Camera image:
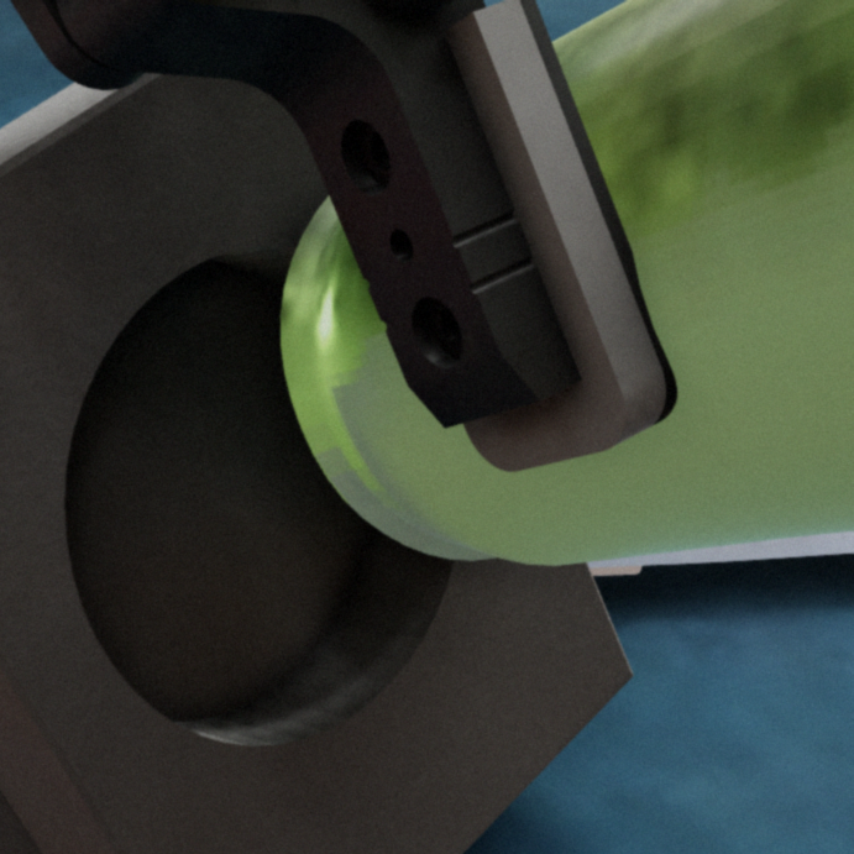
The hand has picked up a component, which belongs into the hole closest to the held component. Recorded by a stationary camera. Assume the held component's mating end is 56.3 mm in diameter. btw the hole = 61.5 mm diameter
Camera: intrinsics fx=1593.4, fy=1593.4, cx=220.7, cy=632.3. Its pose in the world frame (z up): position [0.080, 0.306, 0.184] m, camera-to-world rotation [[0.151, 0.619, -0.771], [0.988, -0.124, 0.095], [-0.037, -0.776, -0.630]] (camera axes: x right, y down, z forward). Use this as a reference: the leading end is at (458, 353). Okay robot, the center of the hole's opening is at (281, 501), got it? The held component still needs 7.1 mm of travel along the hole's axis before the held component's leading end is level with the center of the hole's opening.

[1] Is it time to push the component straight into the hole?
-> Not yet. Swing the component's tail end 9° toward the bottom of the picture and 8° away from the viewer, pivoting on its leading end. Move the component 18.6 mm toward the bottom of the picture and 22.5 mm toward the viewer. Then push it straight in.
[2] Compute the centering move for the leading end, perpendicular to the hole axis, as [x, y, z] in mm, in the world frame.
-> [17.7, -21.8, -8.1]
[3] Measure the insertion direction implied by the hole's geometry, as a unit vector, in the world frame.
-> [-0.78, -0.48, -0.40]
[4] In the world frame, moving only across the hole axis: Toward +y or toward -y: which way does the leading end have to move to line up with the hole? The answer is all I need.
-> -y
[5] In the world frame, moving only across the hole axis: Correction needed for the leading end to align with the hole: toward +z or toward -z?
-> -z
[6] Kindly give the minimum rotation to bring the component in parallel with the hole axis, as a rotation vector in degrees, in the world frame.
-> [-7, 8, 4]
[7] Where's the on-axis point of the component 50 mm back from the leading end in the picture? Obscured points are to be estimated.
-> (757, 260)
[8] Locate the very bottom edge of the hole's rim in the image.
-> (277, 746)
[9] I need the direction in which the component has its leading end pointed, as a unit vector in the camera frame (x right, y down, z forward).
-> [-0.46, 0.03, 0.89]
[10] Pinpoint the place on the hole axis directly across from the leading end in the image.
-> (317, 504)
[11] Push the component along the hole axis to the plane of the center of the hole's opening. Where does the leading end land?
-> (420, 355)
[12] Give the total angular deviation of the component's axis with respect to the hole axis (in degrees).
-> 12°
